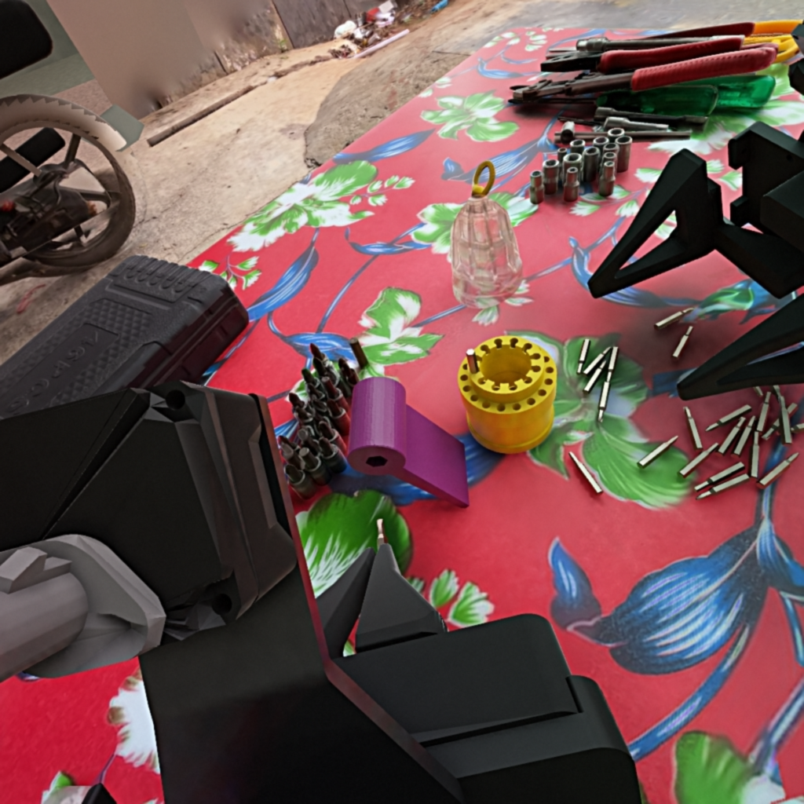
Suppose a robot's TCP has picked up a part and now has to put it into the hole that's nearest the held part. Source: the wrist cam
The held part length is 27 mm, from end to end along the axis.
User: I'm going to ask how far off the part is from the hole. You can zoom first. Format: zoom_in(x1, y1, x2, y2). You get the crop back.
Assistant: zoom_in(310, 400, 450, 540)
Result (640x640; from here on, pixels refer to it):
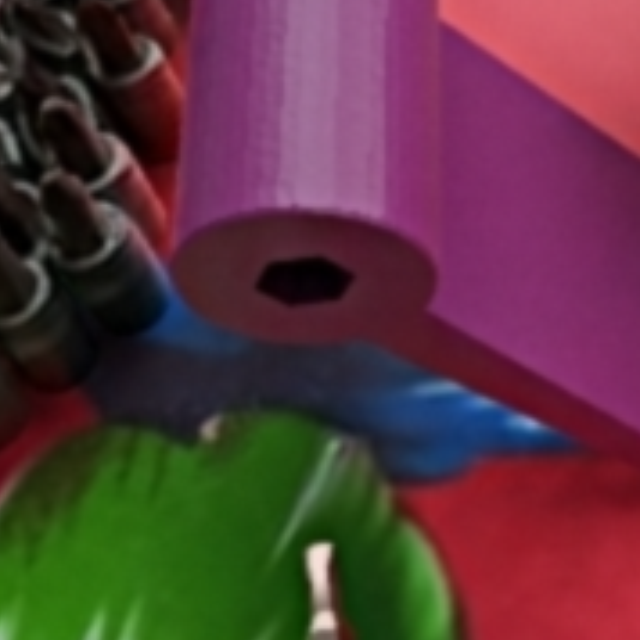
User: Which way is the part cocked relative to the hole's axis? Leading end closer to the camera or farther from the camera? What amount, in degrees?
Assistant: 5° farther
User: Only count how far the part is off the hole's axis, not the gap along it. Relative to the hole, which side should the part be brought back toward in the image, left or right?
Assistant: Left
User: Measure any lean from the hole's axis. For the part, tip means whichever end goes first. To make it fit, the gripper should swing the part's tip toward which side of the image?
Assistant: Right
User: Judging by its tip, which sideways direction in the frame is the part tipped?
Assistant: Left
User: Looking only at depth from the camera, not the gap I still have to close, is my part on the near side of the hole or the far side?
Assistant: It's on the near side.
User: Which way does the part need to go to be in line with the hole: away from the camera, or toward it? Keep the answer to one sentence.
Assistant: It needs to go away from the camera.
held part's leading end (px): x=318, y=546
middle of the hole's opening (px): x=304, y=281
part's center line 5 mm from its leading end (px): x=324, y=597
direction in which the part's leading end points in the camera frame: [-0.14, -0.74, 0.66]
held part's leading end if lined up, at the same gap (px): x=292, y=560
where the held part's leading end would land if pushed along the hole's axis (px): x=328, y=264
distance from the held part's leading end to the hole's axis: 4.1 mm
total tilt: 10°
